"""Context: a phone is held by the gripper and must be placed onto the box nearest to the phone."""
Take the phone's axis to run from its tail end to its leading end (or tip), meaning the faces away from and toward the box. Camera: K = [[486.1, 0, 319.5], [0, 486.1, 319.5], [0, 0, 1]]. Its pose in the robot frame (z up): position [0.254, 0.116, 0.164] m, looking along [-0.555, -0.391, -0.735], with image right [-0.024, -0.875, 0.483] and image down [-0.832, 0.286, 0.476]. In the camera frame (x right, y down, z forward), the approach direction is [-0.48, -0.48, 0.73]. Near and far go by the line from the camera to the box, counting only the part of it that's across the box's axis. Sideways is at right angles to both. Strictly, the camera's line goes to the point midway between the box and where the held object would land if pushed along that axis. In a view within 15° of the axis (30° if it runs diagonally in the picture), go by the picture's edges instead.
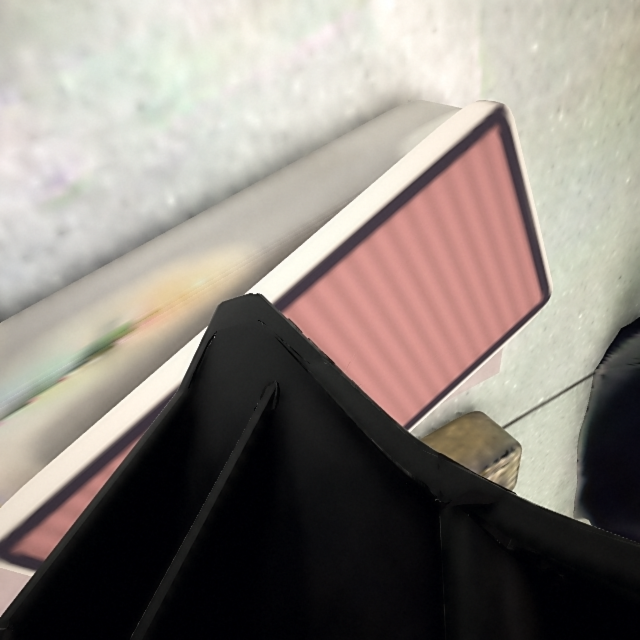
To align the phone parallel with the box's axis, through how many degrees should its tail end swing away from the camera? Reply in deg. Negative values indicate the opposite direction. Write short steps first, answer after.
Leading end at (316, 384)
10 mm back along its center line: (332, 403)
If it were straight, that would be at (333, 403)
The difference has a component of 0.4 px towards the camera
At about 2.2 px/mm, that's 0.4 / 2.2 = 0.2 mm
Its tail end leans asin(0.2 / 10) = 1° that way, so its leading end points away from the camera
Final answer: 1
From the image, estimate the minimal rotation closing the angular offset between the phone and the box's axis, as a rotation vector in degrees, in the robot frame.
[1, -1, 0]
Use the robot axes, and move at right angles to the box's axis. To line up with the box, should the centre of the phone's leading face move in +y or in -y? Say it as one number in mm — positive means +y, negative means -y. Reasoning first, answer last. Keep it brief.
Move right ≈ 0.8 mm, along [0.47, -0.88, 0.00]
Move away from the camera ≈ 3.5 mm, along [-0.88, -0.47, 0.00]
y: 0.8 × -0.88 + 3.5 × -0.47 = -2.3 mm
Final answer: -2.3
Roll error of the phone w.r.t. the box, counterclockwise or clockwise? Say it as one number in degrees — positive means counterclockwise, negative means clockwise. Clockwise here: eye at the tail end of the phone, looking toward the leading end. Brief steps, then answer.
Across its leading end, its midline runs from (102, 575) to (517, 204)
Matched to the box, that would run from (56, 554) to (524, 248)
So it's rolled about 12° counterclockwise
Final answer: 12
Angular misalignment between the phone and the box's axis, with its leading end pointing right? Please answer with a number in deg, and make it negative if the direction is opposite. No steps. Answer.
0
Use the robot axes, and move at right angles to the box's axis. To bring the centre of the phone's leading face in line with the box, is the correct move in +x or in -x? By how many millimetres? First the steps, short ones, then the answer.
Move right ≈ 0.8 mm, along [0.47, -0.88, 0.00]
Move away from the camera ≈ 3.5 mm, along [-0.88, -0.47, 0.00]
x: 0.8 × 0.47 + 3.5 × -0.88 = -2.7 mm
Final answer: -x, 2.7 mm
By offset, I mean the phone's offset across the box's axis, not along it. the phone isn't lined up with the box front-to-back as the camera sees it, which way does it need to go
back, away from the camera
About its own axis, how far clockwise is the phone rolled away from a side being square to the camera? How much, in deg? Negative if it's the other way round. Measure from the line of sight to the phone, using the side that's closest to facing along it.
-3
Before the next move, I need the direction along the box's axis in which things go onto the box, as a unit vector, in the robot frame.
[0.00, 0.00, -1.00]
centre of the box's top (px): (301, 362)
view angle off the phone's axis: 47°
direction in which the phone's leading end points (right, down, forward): [-0.47, -0.47, 0.75]
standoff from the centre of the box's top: 15.1 mm
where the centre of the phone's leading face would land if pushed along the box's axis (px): (294, 357)
